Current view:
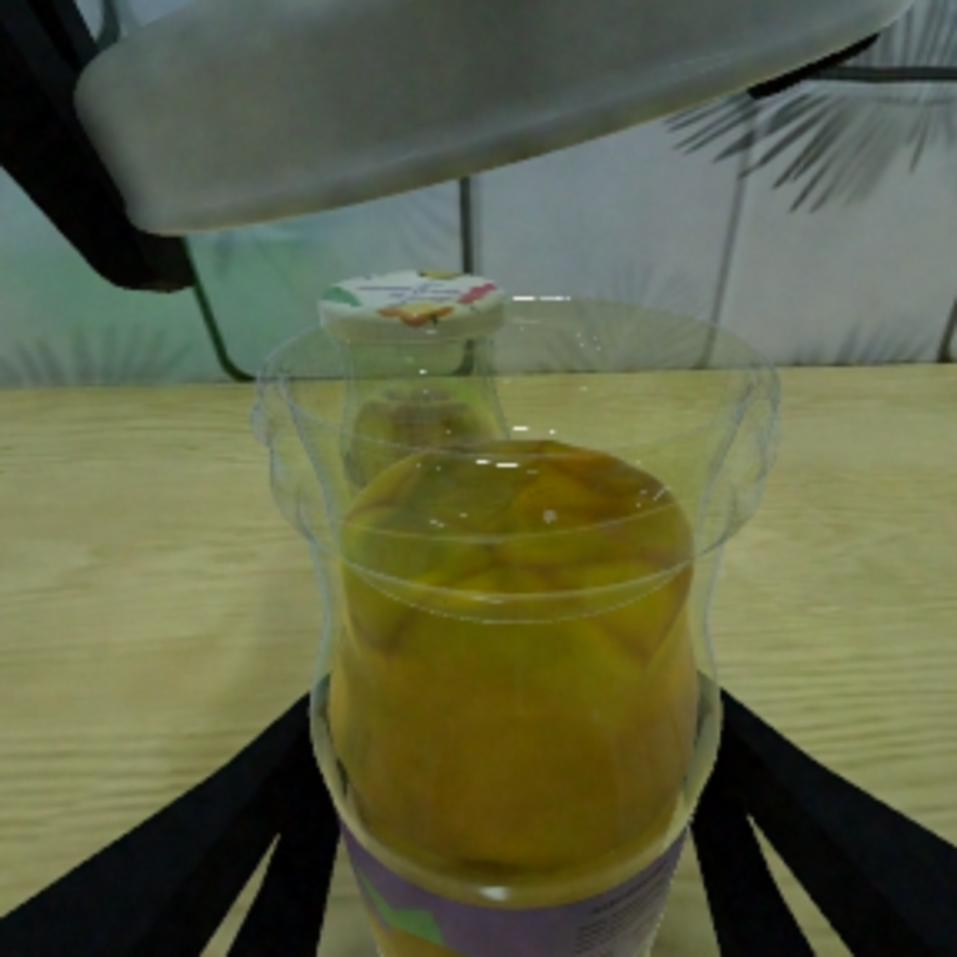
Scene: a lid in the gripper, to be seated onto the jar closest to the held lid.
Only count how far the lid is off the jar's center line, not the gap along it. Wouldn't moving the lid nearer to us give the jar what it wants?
No

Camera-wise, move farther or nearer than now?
Farther

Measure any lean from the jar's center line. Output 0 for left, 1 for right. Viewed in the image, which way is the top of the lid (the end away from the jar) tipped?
0

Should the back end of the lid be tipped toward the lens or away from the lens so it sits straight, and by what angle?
Away from the lens, 5°

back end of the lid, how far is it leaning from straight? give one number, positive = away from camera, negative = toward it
-5°

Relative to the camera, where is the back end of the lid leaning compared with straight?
Toward the camera

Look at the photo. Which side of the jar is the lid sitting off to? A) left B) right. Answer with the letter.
A

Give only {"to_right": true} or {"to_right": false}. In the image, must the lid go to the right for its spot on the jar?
{"to_right": true}
